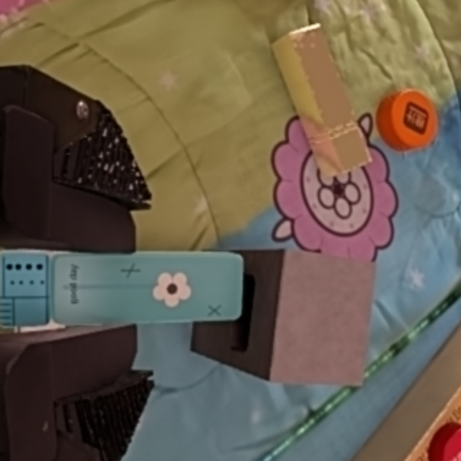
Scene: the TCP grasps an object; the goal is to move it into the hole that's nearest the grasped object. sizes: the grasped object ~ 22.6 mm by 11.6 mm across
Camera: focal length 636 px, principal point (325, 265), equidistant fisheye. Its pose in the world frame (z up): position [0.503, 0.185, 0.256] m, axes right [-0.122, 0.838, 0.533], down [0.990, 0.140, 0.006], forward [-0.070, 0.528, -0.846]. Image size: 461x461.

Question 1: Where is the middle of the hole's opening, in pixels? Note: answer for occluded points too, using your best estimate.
(241, 312)
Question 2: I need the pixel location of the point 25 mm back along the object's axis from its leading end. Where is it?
(169, 286)
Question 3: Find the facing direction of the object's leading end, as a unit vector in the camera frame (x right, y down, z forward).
[0.85, 0.00, 0.53]
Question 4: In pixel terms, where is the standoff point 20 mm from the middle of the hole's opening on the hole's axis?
(188, 307)
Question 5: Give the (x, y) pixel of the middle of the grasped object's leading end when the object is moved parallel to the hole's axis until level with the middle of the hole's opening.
(247, 286)
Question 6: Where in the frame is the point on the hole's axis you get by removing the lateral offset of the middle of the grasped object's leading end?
(232, 312)
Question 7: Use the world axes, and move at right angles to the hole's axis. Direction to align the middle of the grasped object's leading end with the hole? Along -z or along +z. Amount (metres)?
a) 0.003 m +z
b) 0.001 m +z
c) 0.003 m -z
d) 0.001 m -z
c
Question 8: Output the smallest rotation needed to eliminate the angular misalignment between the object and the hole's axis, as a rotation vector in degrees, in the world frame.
[0, 0, -7]
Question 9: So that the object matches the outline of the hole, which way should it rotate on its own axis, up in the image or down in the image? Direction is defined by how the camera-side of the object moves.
up
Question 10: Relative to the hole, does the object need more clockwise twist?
No.
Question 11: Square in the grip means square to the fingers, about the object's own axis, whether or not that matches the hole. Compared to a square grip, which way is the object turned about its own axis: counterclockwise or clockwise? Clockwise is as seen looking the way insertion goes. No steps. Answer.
clockwise
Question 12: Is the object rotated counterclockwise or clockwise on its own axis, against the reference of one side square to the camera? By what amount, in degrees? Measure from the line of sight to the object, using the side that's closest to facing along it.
8° clockwise
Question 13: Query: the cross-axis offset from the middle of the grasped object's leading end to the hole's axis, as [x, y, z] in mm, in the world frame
[9.4, 0.1, -2.5]
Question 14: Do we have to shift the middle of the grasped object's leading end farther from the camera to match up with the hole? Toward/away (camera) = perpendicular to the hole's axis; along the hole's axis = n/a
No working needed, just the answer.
yes
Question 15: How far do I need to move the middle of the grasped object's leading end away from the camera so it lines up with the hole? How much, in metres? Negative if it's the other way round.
0.003
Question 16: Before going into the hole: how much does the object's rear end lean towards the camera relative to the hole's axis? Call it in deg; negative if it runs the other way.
0
